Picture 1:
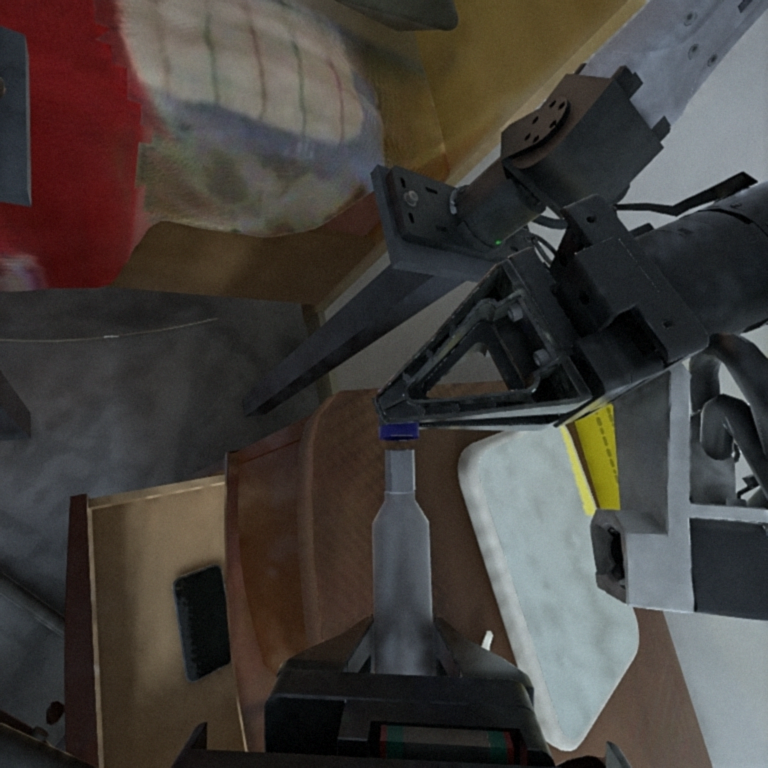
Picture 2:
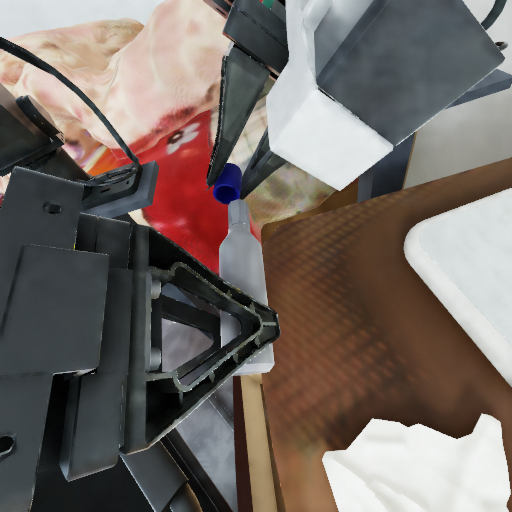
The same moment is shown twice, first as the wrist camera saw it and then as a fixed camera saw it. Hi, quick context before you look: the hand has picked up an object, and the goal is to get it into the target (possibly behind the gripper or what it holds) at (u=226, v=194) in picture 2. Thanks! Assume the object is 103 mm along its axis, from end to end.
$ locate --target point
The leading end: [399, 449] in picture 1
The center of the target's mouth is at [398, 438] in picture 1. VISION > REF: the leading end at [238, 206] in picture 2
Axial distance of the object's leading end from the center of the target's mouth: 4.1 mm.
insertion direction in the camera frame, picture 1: [-0.02, -0.96, 0.28]
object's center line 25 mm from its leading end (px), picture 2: [240, 237]
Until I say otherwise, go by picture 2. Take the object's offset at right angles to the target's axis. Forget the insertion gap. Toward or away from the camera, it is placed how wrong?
Too far away from the camera
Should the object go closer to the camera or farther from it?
Closer
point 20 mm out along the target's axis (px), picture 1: [400, 484]
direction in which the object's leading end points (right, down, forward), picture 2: [-0.08, -0.88, 0.47]
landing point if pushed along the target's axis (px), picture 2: [238, 201]
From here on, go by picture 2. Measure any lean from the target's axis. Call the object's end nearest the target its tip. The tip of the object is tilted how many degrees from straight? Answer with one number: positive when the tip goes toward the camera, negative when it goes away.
+4°
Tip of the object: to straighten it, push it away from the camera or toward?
Away
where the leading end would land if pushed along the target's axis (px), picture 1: [399, 441]
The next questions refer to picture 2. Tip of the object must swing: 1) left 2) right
2
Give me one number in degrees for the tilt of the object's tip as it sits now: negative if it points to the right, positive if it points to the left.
+8°
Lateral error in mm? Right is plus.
8.9 mm
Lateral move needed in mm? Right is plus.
-8.9 mm
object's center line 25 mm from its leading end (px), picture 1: [401, 505]
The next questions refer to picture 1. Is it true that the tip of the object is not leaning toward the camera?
No
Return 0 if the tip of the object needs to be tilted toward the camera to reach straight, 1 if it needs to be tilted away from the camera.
1
